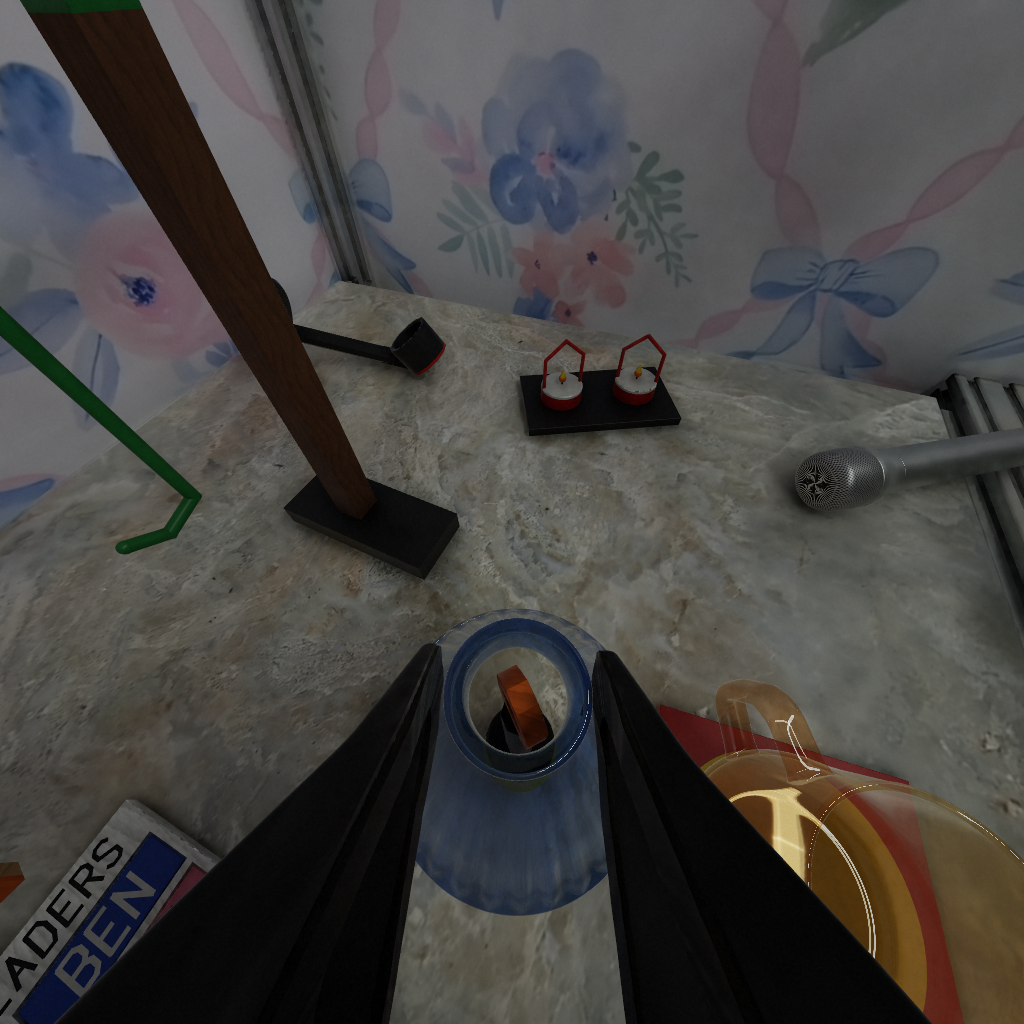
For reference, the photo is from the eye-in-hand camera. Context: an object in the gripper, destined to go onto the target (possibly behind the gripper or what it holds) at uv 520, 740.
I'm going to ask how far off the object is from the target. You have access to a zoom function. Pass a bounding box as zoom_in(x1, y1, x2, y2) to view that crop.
zoom_in(250, 520, 750, 1020)
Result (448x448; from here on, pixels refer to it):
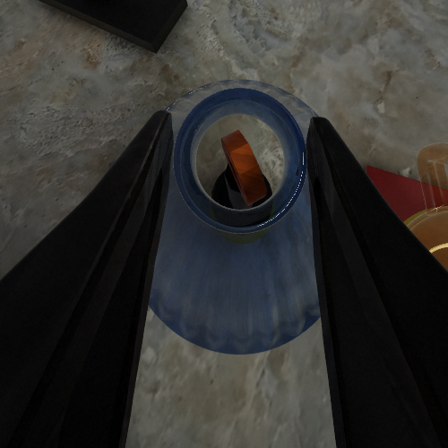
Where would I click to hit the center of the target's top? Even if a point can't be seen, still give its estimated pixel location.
[242, 197]
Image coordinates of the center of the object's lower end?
[238, 191]
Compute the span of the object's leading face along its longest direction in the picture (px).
273
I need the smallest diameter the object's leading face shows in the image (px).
235
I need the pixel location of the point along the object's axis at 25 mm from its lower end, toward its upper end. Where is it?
[238, 183]
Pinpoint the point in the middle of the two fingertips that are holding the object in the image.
[240, 134]
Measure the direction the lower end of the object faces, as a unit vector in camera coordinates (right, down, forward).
[0.00, 0.57, 0.82]
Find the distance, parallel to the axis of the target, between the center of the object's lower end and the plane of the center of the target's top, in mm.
Unclear when looking along the axis: about 16 to 36 mm. A side view would settle it.
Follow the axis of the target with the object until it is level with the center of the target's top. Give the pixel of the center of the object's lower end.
[238, 197]
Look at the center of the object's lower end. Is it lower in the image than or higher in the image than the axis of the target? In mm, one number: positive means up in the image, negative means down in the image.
0
